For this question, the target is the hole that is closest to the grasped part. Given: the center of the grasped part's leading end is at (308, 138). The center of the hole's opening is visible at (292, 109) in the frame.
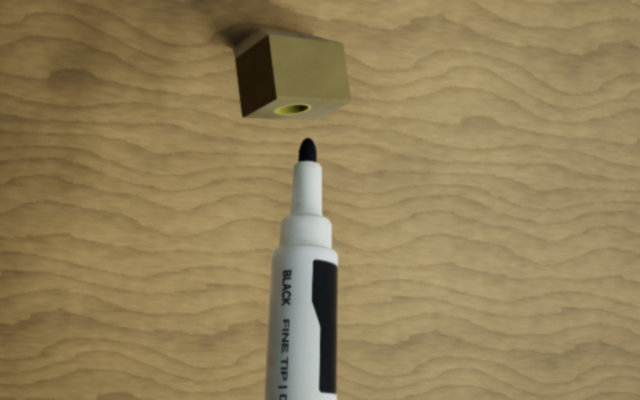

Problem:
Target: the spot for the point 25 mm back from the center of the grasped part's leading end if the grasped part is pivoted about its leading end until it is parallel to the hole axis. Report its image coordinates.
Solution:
(322, 244)
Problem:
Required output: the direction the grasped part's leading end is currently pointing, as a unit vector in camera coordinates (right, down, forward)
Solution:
[0.02, -0.94, 0.34]
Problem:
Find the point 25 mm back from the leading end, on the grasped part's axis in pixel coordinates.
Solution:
(305, 241)
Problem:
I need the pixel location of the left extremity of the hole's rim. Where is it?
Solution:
(276, 111)
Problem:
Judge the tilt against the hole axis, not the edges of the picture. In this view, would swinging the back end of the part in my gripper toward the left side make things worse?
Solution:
Yes
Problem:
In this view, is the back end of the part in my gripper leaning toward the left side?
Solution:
Yes
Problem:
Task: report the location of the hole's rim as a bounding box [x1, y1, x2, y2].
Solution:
[276, 104, 308, 113]
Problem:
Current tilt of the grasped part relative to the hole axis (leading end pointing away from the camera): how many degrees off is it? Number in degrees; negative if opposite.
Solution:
13
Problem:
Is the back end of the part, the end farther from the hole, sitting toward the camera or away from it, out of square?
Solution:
Toward the camera
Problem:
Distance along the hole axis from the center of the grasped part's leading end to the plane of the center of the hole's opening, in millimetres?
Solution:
7.2 mm
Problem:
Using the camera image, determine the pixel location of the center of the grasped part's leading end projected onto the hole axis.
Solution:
(296, 139)
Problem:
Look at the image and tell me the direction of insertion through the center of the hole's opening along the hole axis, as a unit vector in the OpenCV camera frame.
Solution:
[-0.13, -0.98, 0.11]
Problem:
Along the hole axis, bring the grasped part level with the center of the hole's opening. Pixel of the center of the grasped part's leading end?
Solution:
(304, 108)
